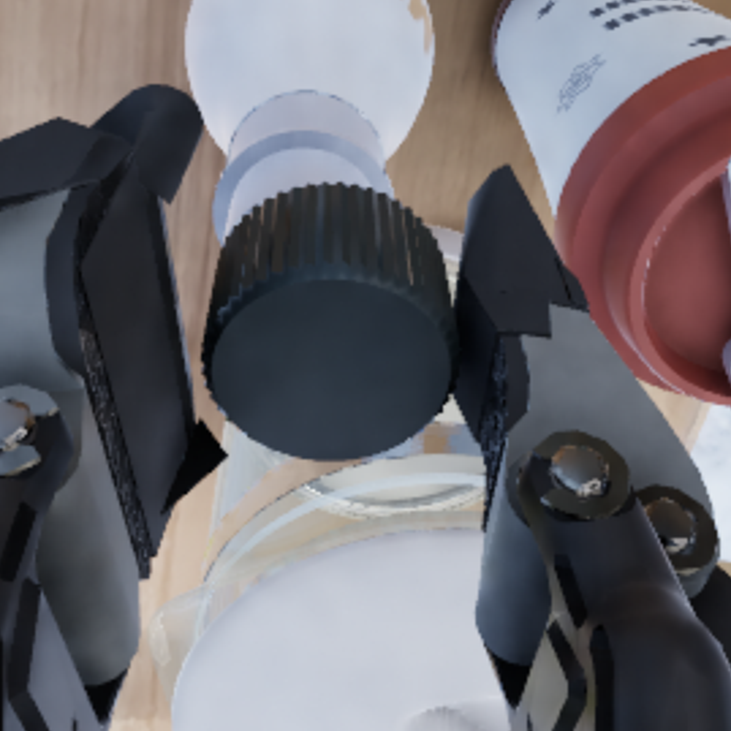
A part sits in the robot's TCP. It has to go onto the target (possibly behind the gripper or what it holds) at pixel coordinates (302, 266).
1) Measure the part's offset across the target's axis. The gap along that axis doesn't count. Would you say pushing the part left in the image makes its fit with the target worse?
No

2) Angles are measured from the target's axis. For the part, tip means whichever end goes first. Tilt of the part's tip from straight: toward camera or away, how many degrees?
Toward, 5°

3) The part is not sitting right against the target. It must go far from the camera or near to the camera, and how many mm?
Far from the camera, by 8.0 mm.

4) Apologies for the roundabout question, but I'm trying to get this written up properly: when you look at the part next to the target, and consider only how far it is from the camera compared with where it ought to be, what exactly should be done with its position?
Move it farther from the camera
